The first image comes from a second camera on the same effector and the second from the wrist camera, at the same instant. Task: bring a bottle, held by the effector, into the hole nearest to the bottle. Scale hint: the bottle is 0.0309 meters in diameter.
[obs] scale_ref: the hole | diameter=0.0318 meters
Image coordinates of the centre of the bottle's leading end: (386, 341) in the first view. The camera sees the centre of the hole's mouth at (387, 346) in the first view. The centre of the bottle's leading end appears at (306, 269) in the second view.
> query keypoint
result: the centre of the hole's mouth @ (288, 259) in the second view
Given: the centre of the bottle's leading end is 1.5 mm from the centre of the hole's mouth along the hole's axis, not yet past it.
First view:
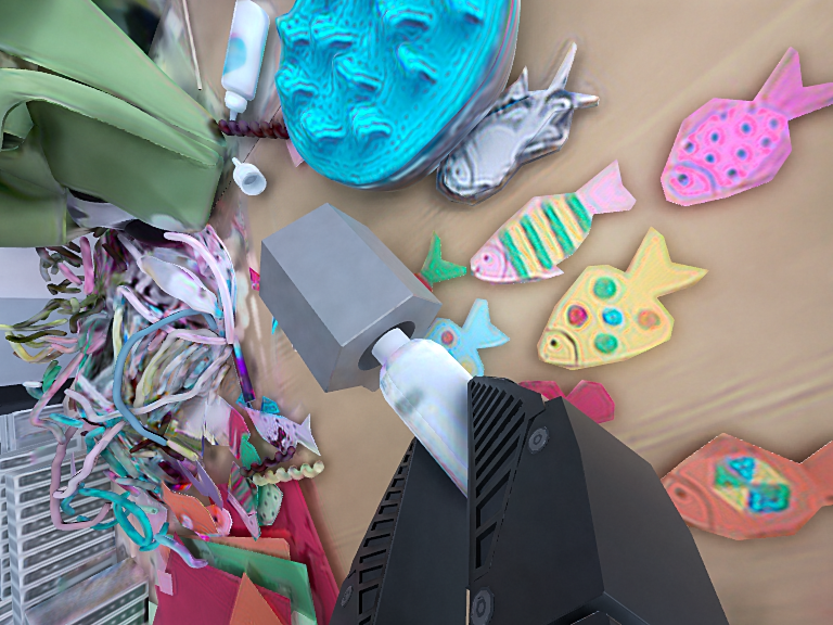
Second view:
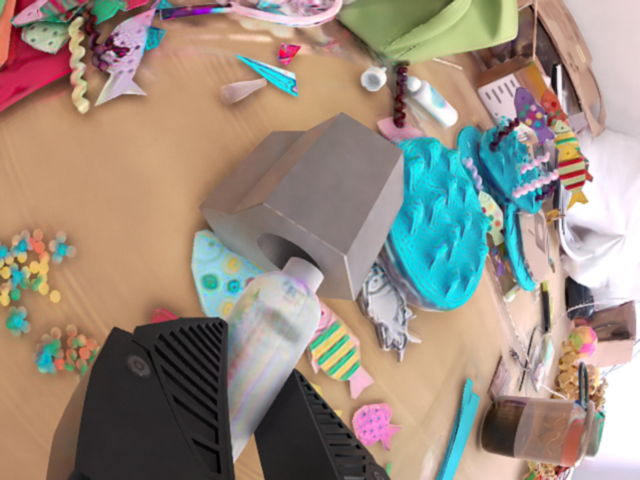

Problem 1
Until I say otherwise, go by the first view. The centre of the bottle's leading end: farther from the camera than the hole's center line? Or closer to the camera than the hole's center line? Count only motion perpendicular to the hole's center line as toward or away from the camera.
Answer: closer

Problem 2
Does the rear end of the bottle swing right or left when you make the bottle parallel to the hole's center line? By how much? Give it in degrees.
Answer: 2° left

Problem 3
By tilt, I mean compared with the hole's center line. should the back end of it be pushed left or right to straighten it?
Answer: left

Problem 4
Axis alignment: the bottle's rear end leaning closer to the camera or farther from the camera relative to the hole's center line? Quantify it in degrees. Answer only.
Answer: 2° farther

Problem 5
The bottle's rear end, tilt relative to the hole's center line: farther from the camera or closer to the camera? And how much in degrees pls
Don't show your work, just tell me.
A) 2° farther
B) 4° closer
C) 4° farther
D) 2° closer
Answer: A
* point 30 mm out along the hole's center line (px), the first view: (430, 398)
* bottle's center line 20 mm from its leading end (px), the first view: (417, 376)
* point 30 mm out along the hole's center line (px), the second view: (248, 318)
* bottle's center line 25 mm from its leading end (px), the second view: (273, 321)
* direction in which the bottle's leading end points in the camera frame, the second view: [0.49, -0.76, 0.44]
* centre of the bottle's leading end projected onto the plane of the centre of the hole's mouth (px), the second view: (308, 266)
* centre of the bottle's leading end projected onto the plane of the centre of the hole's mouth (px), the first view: (384, 338)

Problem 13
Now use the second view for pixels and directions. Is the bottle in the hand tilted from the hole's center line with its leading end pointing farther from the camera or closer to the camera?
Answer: closer

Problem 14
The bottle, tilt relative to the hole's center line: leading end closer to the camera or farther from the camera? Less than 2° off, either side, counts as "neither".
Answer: closer
